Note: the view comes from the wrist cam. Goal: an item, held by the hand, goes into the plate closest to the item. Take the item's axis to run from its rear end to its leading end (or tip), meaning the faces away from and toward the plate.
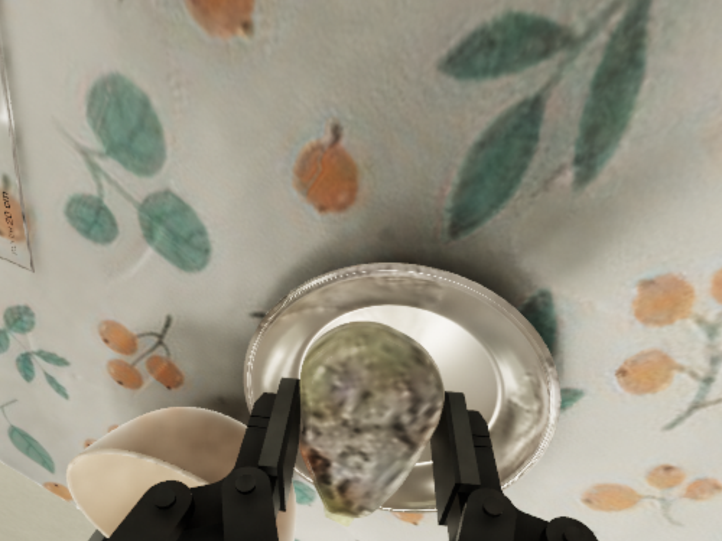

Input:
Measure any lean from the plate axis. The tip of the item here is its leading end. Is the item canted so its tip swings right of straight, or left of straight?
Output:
Left

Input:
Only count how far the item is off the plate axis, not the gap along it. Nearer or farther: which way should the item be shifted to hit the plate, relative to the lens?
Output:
Farther

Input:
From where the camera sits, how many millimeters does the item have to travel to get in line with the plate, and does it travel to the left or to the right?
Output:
8 mm, to the right

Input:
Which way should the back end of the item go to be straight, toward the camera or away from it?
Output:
Away from the camera, by 2°.

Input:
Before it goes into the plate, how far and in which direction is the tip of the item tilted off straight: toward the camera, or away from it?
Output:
2° away from the camera

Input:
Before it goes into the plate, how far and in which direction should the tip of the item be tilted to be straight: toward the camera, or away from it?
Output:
2° toward the camera
